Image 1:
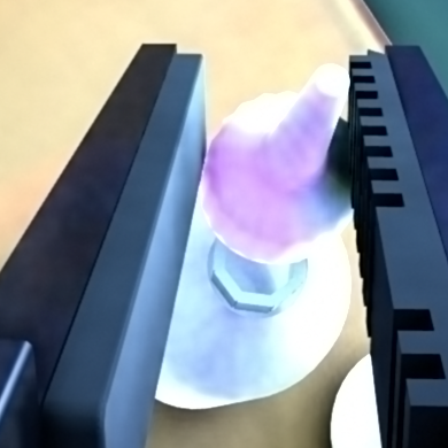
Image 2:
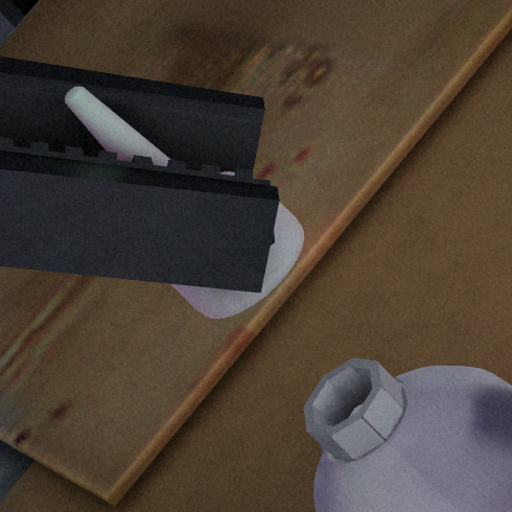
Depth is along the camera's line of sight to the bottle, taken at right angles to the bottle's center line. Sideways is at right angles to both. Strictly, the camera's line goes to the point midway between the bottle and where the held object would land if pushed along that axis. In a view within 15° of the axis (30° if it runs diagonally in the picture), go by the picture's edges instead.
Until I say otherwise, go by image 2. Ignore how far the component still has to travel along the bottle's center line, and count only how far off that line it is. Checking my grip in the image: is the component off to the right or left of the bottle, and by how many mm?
Right, 3.1 mm
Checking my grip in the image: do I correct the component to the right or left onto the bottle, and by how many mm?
Left, 3.1 mm
